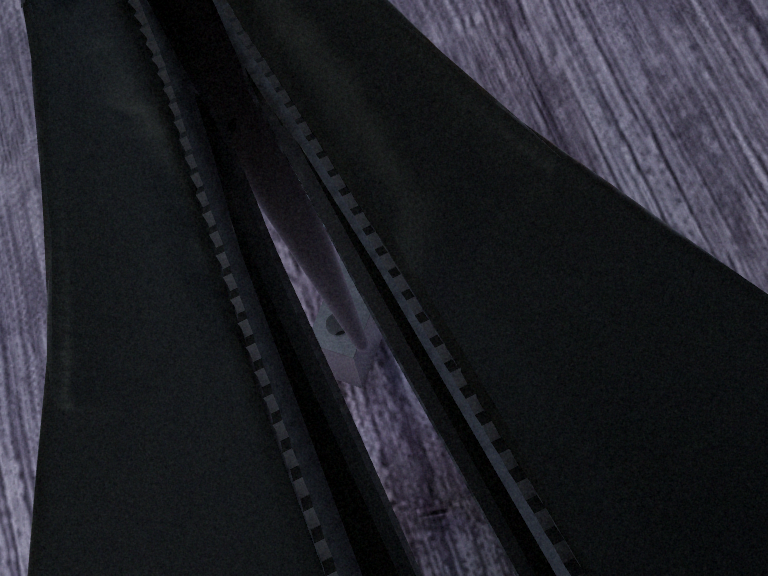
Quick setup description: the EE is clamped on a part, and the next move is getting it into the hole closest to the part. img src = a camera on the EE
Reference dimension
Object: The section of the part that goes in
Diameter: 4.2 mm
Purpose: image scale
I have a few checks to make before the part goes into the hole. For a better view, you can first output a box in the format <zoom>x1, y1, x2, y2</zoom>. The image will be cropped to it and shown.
<zoom>290, 290, 420, 420</zoom>
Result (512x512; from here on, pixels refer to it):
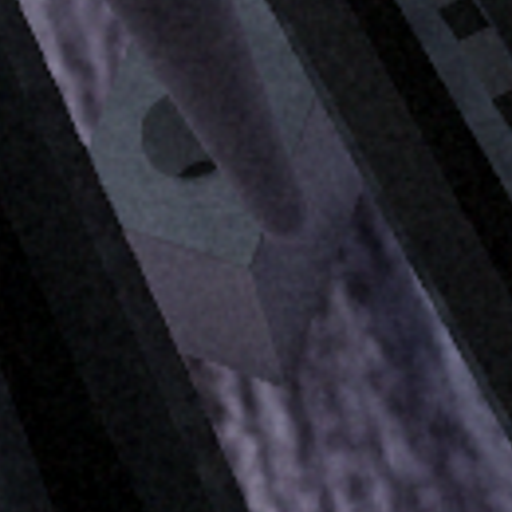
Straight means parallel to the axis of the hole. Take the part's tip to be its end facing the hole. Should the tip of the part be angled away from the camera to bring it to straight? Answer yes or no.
no
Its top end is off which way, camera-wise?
Toward the camera.
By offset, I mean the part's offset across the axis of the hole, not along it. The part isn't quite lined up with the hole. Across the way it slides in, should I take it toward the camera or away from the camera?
away
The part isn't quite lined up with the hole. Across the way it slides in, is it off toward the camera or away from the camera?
toward
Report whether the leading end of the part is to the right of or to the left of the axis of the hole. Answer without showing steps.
Right
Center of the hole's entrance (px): (187, 133)
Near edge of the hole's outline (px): (200, 177)
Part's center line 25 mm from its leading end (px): (260, 169)
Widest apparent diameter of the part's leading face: 53 px
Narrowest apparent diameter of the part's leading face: 51 px
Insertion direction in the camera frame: [0.06, 0.37, 0.93]
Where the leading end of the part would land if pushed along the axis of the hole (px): (289, 227)
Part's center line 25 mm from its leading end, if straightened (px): (258, 110)
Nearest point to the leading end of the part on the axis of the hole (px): (186, 131)
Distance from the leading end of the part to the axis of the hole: 10.6 mm
